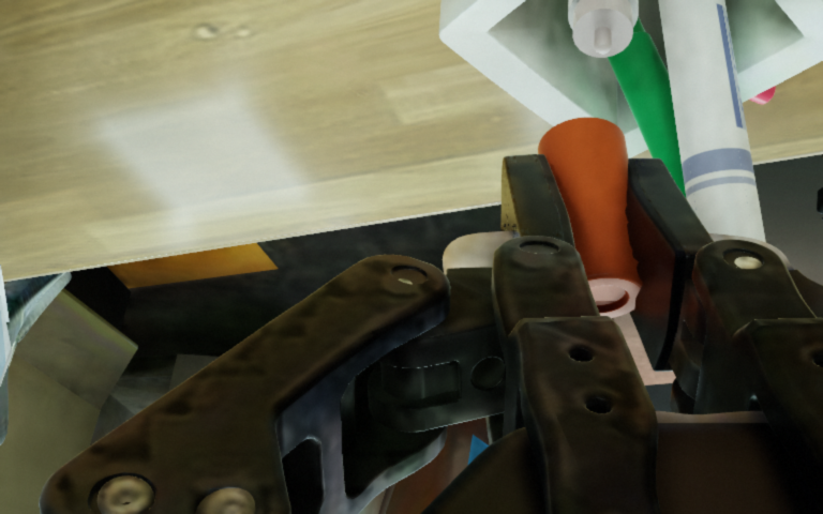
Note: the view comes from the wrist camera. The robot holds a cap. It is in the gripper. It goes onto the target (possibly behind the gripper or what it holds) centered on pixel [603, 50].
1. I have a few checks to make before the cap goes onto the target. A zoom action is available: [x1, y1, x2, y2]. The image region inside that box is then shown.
[350, 0, 730, 380]
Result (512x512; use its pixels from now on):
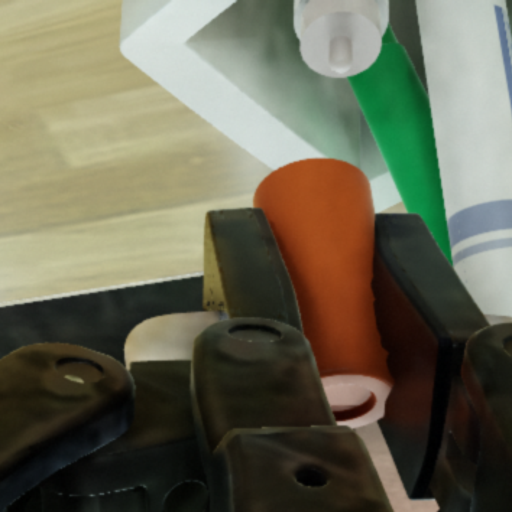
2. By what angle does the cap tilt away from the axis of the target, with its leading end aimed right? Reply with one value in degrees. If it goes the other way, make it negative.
-5
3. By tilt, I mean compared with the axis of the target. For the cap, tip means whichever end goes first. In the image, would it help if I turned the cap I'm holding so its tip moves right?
Yes
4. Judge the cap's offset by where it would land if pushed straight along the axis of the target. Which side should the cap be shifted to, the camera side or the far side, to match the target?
The far side, 2.0 mm.
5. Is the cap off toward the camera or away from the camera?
toward the camera
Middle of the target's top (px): [341, 68]
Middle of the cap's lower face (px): [311, 195]
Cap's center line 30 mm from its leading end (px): [336, 383]
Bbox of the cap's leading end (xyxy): [253, 156, 370, 232]
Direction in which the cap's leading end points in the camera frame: [0.00, -0.84, 0.55]
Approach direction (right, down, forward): [0.08, -0.84, 0.54]
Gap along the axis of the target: 25.6 mm
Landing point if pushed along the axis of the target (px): [307, 61]
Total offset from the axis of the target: 5.2 mm
